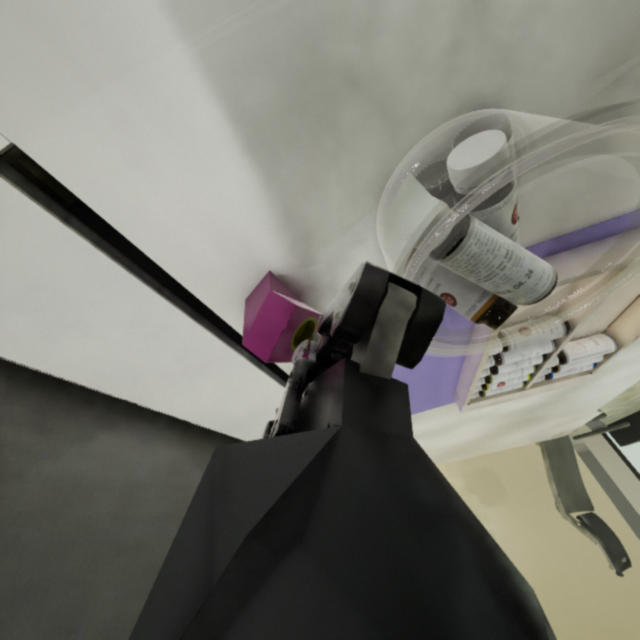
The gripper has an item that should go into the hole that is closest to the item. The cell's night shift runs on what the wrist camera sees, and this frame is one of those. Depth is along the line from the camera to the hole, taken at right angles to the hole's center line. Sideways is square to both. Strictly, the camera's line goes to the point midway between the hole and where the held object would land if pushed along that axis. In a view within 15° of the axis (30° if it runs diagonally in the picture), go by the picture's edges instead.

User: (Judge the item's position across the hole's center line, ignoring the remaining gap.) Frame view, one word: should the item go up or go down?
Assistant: up
